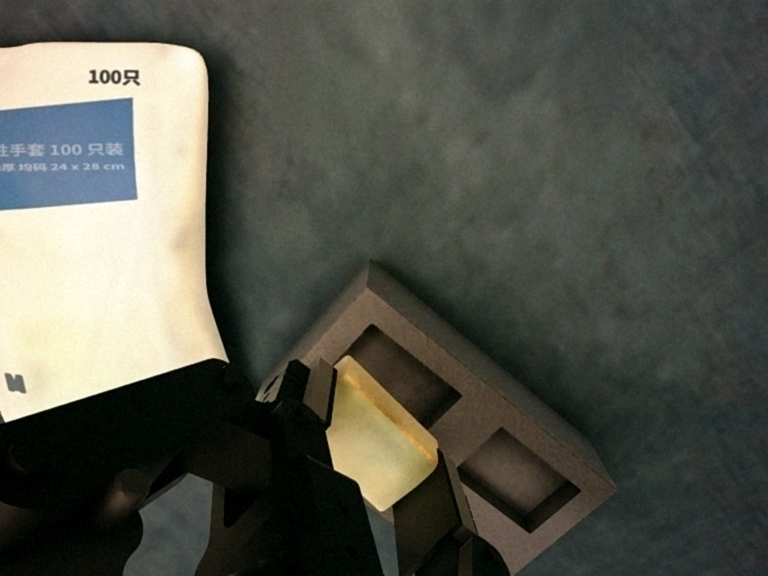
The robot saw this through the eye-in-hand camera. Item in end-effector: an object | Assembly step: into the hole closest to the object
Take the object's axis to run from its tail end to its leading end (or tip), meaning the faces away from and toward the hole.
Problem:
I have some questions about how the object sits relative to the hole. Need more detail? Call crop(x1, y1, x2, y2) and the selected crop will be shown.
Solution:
crop(190, 206, 560, 576)
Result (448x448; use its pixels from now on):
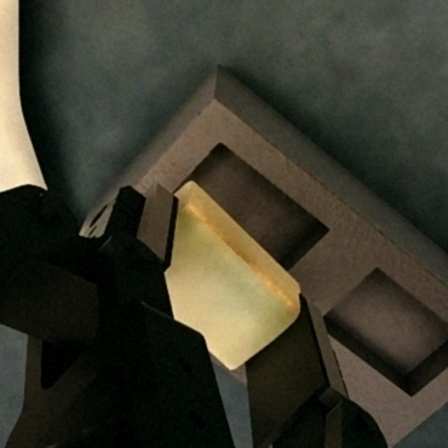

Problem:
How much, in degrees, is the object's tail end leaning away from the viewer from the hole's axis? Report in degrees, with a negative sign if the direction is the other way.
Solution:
-1

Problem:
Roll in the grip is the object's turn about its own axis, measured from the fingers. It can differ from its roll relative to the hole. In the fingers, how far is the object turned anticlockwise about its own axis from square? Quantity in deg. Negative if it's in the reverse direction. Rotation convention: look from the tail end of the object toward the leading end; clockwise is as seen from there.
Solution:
-6

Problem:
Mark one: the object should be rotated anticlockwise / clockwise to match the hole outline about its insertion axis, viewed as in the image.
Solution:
anticlockwise

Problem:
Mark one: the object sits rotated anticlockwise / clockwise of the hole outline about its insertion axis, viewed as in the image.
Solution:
clockwise

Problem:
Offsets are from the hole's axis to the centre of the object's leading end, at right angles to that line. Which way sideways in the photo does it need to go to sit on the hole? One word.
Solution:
right
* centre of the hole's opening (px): [245, 218]
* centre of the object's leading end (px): [212, 258]
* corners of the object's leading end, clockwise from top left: [125, 234], [192, 177], [298, 280], [231, 332]
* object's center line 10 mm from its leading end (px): [210, 279]
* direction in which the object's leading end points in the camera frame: [0.02, -0.30, 0.95]
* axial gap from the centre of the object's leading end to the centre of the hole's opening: 22.5 mm
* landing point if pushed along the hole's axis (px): [216, 216]
